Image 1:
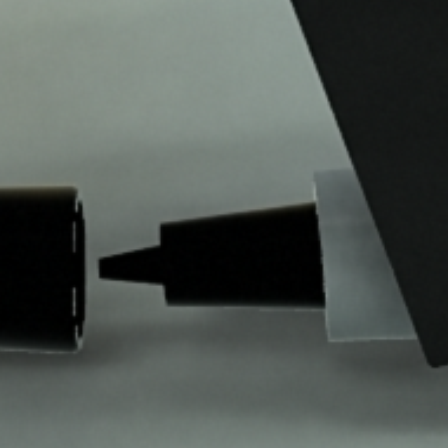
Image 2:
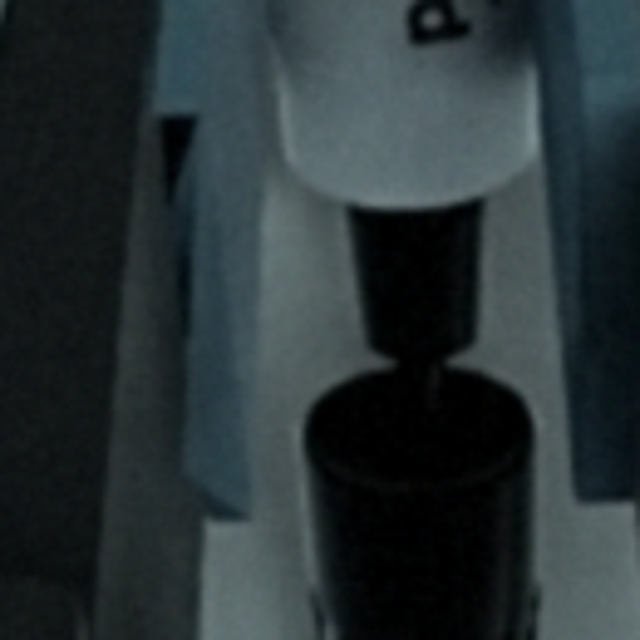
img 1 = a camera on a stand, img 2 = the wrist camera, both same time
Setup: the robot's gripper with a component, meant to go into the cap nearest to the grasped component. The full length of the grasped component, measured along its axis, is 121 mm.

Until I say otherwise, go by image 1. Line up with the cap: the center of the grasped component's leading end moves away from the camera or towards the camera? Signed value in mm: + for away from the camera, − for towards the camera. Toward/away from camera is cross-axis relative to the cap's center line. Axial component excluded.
0.5

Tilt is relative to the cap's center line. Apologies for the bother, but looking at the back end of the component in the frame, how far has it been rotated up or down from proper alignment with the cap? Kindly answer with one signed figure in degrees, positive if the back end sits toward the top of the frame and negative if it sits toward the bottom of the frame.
+4.5°

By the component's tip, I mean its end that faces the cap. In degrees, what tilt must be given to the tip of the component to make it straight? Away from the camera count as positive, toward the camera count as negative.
-1.8°

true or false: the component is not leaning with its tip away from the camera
false
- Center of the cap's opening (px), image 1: [80, 269]
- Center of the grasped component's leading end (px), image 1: [99, 268]
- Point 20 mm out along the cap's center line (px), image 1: [299, 272]
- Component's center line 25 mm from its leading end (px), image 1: [378, 251]
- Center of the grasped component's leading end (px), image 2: [424, 402]
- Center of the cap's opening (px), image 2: [418, 424]
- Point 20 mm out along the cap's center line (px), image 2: [405, 152]
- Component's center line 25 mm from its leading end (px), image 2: [406, 69]
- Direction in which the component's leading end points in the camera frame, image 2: [0.06, 0.90, 0.43]
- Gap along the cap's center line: 1.9 mm
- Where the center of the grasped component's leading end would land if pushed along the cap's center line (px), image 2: [425, 427]
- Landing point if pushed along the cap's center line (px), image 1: [79, 268]

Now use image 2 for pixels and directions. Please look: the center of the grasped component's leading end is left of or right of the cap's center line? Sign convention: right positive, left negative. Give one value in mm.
0.5
